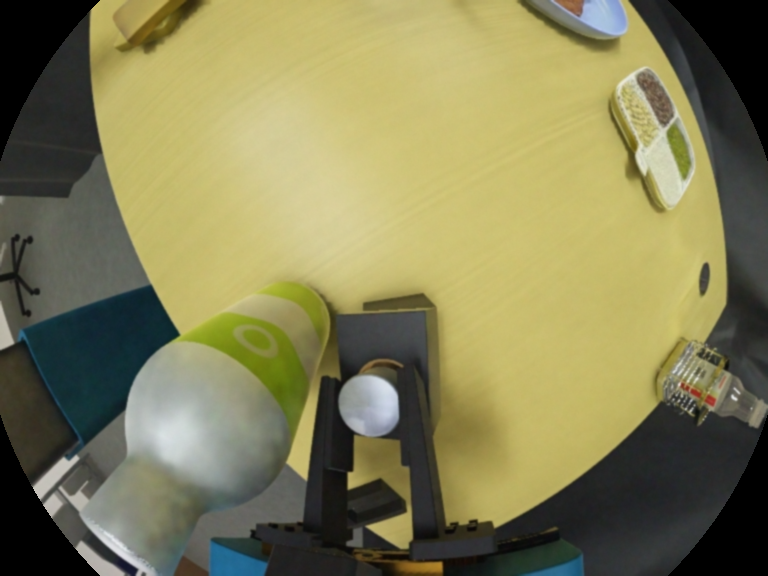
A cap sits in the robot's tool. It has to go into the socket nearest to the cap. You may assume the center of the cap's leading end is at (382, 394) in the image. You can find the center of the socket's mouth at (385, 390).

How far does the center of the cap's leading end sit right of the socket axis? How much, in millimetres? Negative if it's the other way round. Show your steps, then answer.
Leading end at (382, 394), socket at (385, 390)
Gap along the axis ≈ 11.1 mm
Pushed straight in, it lands at (389, 388)
Its miss has a component of 3.8 px right
Scale that way ≈ 1.79 px/mm
Offset = 3.8 / 1.79 = 2.1 mm
Final answer: 2.1
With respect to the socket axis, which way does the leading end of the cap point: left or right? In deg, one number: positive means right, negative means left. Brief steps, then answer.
Leading end at (382, 394)
20 mm back along its center line: (370, 405)
If it were straight, that would be at (366, 409)
The difference has a component of 3.8 px right
At about 2.18 px/mm, that's 3.8 / 2.18 = 1.7 mm
Its rear end leans asin(1.7 / 20) = 5° that way, so its leading end points left
Final answer: -5
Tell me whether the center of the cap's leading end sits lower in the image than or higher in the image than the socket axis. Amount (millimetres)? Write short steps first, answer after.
Leading end at (382, 394), socket at (385, 390)
Gap along the axis ≈ 11.1 mm
Pushed straight in, it lands at (389, 388)
Its miss has a component of 3.2 px up in the image
Scale that way ≈ 1.74 px/mm
Offset = 3.2 / 1.74 = 1.8 mm
Final answer: higher, 1.8 mm
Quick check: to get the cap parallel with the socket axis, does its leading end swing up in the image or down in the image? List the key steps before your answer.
Leading end at (382, 394)
20 mm back along its center line: (370, 405)
If it were straight, that would be at (366, 409)
The difference has a component of 4.4 px up in the image
At about 2.09 px/mm, that's 4.4 / 2.09 = 2.1 mm
Its rear end leans asin(2.1 / 20) = 6° that way, so its leading end points down in the image
Final answer: up
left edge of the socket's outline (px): (357, 387)
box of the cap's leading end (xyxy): [354, 366, 411, 421]
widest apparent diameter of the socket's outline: 60 px
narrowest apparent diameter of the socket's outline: 53 px
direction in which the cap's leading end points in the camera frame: [0.25, 0.13, 0.96]
